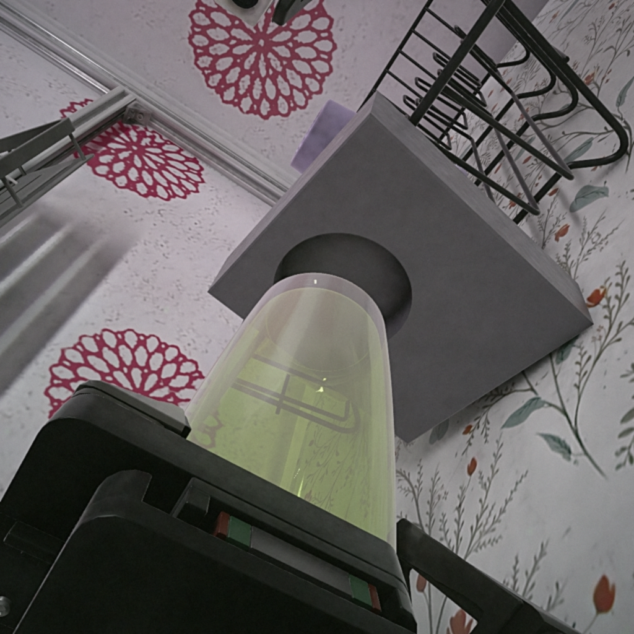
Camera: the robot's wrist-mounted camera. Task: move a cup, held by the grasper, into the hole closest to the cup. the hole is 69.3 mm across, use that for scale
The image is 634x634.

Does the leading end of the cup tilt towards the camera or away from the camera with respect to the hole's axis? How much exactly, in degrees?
0 degrees
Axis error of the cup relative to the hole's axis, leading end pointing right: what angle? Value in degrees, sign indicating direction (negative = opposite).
0
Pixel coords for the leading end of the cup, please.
(319,327)
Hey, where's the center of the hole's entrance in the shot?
(341,296)
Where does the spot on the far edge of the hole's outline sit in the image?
(327,349)
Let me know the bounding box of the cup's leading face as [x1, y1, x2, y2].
[256, 271, 384, 376]
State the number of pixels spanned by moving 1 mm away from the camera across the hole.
1.7
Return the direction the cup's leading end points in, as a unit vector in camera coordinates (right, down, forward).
[0.16, -0.57, 0.81]
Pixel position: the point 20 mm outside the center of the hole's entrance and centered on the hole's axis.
(336,318)
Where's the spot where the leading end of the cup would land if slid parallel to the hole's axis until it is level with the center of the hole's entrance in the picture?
(328,293)
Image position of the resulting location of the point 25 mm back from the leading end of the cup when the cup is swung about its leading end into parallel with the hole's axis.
(310,361)
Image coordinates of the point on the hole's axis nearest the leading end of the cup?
(333,329)
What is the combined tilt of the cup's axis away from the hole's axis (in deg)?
1
